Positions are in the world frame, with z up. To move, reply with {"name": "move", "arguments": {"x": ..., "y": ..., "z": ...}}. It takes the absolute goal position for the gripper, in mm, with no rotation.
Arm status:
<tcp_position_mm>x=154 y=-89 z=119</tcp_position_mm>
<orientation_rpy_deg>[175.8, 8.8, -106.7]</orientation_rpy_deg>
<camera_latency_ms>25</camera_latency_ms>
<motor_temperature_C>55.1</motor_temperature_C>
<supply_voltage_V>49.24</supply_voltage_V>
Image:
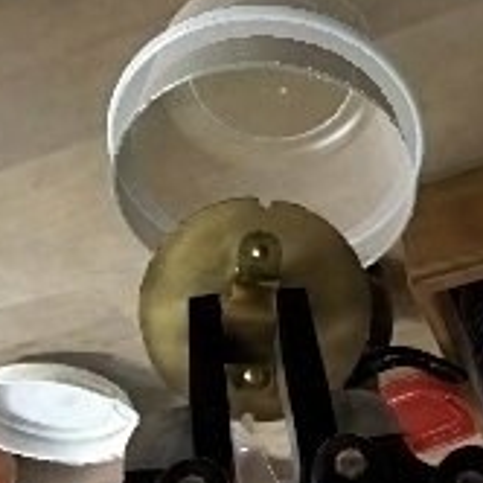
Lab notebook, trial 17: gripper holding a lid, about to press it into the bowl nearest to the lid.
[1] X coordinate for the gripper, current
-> 154 mm
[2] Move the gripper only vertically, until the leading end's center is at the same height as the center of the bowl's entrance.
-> {"name": "move", "arguments": {"x": 154, "y": -89, "z": 87}}
